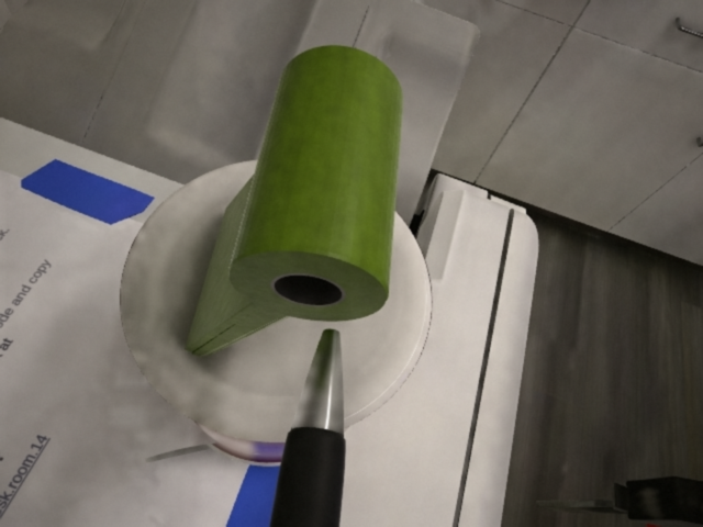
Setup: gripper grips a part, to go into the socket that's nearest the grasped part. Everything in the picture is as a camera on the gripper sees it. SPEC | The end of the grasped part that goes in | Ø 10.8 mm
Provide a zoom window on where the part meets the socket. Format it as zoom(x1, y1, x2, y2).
zoom(200, 197, 530, 527)
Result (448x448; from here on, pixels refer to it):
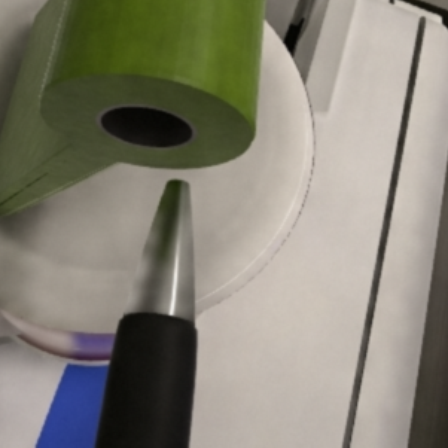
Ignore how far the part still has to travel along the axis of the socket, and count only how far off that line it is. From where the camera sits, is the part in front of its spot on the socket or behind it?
behind
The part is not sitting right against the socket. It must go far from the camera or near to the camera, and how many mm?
Near to the camera, by 11.2 mm.
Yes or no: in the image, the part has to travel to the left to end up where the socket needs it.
Yes
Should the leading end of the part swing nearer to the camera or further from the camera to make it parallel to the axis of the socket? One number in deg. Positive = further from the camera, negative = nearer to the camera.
-4
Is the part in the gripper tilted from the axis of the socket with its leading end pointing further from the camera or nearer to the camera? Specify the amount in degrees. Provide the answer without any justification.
Further, 4°
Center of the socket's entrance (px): (146, 128)
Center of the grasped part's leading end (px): (178, 184)
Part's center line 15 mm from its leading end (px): (163, 290)
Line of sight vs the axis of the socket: 66°
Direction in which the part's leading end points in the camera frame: [0.10, -0.83, 0.54]
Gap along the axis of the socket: 2.8 mm
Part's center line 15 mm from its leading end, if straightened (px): (163, 292)
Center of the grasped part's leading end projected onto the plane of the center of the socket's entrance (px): (180, 165)
